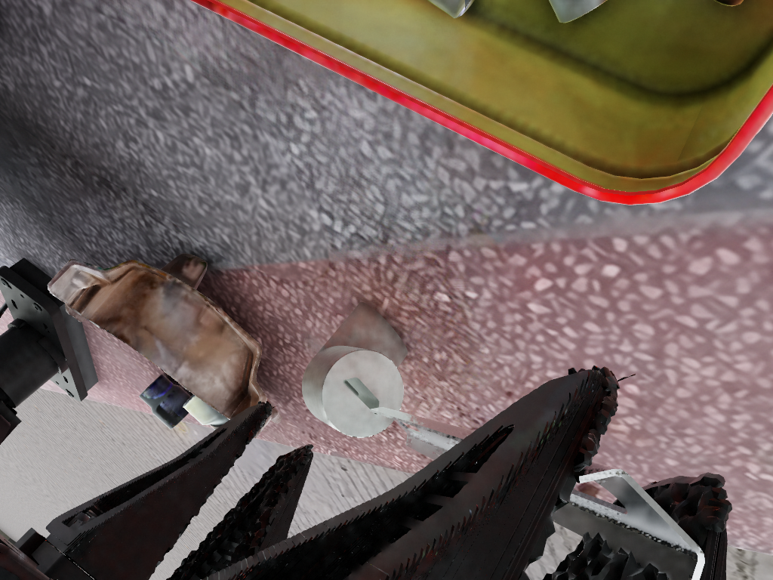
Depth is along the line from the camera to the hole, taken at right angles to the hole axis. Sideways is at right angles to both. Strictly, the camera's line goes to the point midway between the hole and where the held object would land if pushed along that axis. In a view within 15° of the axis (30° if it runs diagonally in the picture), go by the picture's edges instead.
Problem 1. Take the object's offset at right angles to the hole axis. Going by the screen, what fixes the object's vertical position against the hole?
Bring it higher

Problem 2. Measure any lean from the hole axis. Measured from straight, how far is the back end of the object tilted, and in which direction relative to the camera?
13°, toward the camera

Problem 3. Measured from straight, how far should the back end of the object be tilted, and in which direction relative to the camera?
13°, away from the camera

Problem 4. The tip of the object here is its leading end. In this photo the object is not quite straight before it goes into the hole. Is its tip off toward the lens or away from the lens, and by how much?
Away from the lens, 13°

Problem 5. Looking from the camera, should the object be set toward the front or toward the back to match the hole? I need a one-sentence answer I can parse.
It should be set toward the front.
